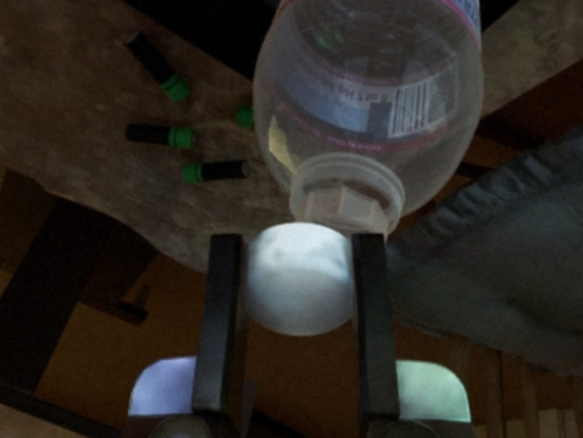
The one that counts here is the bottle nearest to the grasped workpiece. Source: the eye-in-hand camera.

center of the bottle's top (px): [337, 242]
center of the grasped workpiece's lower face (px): [300, 263]
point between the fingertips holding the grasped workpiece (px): [300, 255]
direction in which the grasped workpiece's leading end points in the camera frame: [0.04, -0.62, 0.78]
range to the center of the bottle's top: 13.6 cm
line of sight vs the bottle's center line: 55°
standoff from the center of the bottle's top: 5.9 mm
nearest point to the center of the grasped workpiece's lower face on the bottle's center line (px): [333, 263]
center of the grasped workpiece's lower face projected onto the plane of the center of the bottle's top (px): [304, 242]
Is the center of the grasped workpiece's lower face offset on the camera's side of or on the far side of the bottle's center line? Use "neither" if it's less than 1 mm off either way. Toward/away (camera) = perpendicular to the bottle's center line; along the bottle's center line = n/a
far side
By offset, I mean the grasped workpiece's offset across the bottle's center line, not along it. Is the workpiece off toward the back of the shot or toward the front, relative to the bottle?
Toward the back
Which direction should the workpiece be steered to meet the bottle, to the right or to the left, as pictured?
It should be steered to the right.
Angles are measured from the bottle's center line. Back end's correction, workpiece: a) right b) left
b
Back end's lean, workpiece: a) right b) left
a
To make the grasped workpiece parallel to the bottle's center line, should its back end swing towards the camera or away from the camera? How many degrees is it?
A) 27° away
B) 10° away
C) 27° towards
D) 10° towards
B
